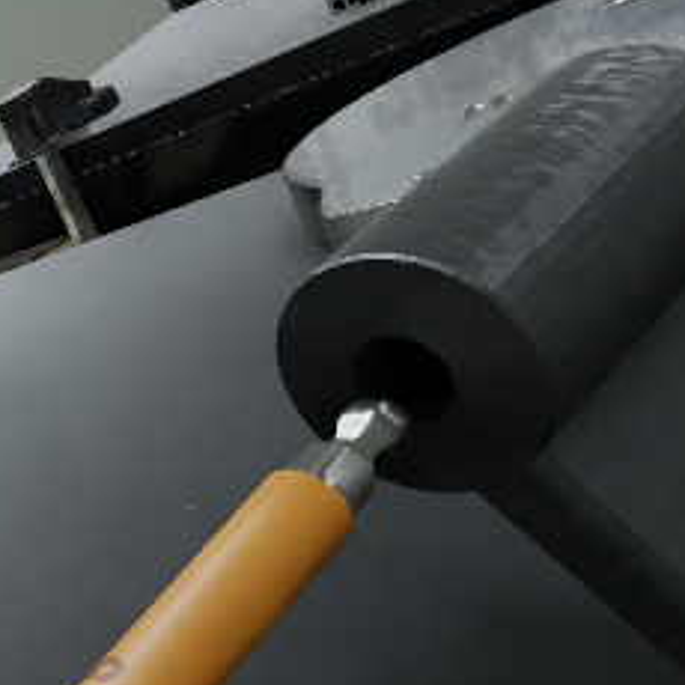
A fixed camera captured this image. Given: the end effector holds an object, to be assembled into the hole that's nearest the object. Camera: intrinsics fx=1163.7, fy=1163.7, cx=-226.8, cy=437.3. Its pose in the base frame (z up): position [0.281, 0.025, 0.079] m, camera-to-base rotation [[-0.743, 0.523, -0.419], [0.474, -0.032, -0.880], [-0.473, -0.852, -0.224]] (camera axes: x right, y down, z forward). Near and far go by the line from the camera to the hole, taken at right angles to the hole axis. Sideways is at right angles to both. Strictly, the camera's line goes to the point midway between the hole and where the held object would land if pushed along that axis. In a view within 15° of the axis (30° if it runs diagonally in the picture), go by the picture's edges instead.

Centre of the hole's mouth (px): (401, 380)
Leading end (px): (388, 415)
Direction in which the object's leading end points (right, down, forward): [0.71, -0.62, 0.32]
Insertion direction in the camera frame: [0.74, -0.52, 0.42]
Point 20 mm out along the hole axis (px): (269, 507)
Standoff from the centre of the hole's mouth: 2.5 mm
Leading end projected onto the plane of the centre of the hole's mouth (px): (403, 400)
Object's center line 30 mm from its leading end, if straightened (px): (179, 621)
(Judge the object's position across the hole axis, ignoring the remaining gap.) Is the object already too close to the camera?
No
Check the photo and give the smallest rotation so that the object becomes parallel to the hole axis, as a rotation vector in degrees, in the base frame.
[0, -7, 4]
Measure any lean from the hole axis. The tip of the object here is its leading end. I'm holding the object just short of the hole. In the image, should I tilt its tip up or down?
Down
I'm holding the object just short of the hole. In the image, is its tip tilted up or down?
Up
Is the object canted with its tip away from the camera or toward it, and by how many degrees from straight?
Tip toward the camera, 7.5°
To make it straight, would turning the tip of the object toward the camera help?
No
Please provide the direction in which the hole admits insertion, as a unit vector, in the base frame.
[-1.00, 0.00, 0.00]
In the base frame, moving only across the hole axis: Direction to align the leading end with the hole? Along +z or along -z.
+z
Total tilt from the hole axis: 8.2°
